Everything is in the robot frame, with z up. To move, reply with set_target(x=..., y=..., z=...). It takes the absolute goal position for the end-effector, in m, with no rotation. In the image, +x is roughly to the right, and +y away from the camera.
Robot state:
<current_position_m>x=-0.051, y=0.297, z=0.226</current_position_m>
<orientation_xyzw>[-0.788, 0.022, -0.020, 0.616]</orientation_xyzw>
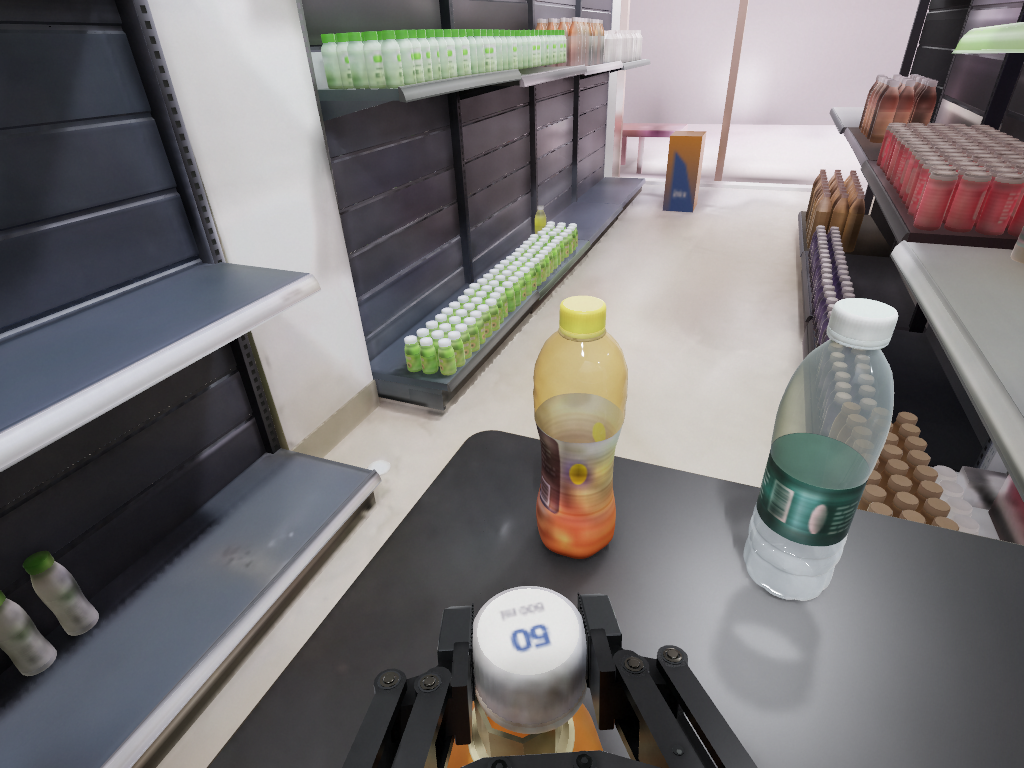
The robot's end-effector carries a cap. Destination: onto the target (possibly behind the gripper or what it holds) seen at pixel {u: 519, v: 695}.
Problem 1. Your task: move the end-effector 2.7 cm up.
set_target(x=-0.051, y=0.297, z=0.253)
